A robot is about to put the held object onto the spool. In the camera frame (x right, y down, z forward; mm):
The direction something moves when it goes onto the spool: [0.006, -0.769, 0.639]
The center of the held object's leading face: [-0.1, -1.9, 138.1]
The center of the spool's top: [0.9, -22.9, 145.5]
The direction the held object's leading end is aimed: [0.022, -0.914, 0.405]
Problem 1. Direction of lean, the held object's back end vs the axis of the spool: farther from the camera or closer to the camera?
farther
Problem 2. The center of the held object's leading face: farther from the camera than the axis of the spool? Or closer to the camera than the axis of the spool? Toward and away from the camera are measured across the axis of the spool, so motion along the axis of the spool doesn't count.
farther
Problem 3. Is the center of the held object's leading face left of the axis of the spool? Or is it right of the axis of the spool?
left
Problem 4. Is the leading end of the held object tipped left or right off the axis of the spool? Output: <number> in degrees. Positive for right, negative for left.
1
